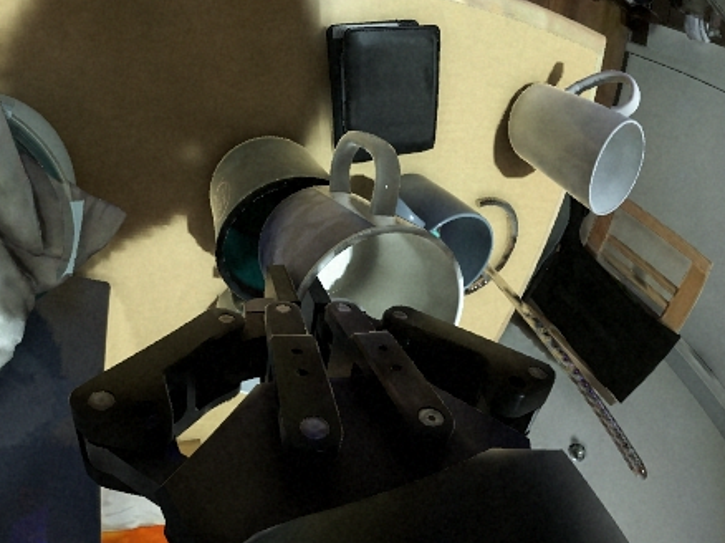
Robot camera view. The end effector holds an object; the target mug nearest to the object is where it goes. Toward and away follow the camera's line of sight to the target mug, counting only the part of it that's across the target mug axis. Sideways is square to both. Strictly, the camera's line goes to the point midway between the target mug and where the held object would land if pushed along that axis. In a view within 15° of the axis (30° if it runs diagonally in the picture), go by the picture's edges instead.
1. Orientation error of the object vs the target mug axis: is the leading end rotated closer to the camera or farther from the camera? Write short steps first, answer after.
Leading end at (320, 247)
50 mm back along its center line: (348, 280)
If it were straight, that would be at (349, 303)
The difference has a component of 18.4 px closer to the camera
At about 1.4 px/mm, that's 18.4 / 1.4 = 13.1 mm
Its rear end leans asin(13.1 / 50) = 15° that way, so its leading end points farther from the camera
Final answer: Farther

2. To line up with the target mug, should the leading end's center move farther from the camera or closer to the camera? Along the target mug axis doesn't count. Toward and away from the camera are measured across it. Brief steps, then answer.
Leading end at (320, 247), target mug at (295, 250)
Gap along the axis ≈ 22.4 mm
Pushed straight in, it lands at (309, 228)
Its miss has a component of 13.1 px closer to the camera
Scale that way ≈ 1.24 px/mm
Offset = 13.1 / 1.24 = 10.6 mm
Final answer: Farther

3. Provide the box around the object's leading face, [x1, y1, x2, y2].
[258, 185, 377, 304]

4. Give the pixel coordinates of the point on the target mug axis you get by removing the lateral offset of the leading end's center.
(304, 271)
